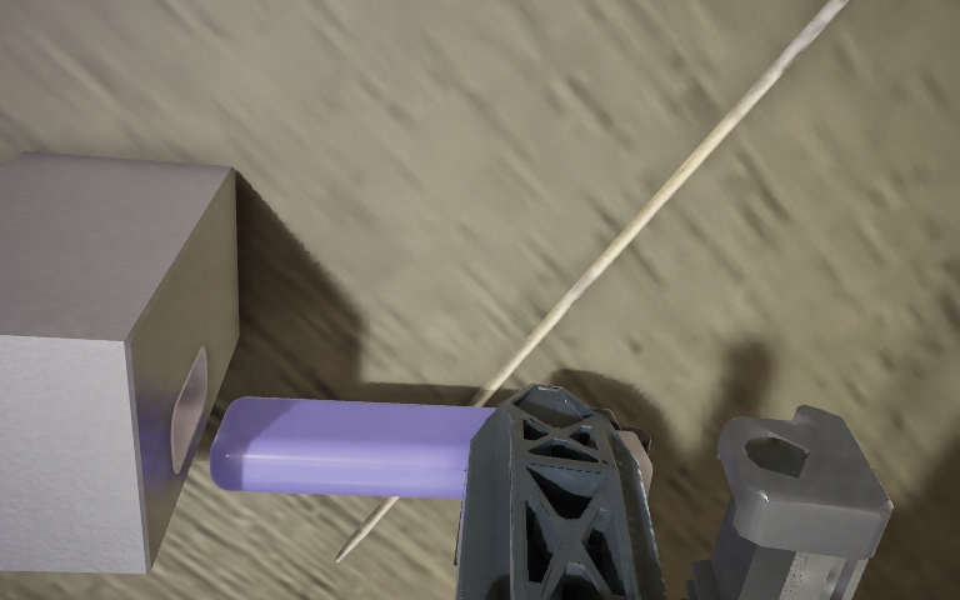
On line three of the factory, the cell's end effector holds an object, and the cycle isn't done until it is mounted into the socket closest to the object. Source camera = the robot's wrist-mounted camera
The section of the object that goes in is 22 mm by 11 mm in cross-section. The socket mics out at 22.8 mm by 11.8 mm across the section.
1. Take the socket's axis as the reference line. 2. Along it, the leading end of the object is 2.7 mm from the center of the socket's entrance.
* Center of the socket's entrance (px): (190, 407)
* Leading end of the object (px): (218, 441)
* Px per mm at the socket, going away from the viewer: 1.3
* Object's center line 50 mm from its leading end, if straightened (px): (482, 451)
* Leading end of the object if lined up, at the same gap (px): (206, 407)
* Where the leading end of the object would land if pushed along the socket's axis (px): (203, 440)
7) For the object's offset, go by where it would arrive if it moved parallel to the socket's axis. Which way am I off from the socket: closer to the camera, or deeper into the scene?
Deeper into the scene.
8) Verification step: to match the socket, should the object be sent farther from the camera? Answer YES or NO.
NO
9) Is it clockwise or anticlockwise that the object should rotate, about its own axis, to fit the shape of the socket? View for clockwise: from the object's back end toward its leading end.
Anticlockwise
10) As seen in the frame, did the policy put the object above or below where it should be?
Below
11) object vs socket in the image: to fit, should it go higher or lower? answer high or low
high
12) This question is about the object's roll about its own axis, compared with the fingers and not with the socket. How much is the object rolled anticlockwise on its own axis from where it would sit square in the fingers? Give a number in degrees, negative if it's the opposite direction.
-7
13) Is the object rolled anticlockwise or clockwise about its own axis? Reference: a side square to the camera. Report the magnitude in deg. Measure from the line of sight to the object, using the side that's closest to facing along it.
Anticlockwise, 30°
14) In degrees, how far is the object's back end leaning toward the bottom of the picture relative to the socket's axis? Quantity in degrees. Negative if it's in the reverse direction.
0
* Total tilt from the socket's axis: 0°
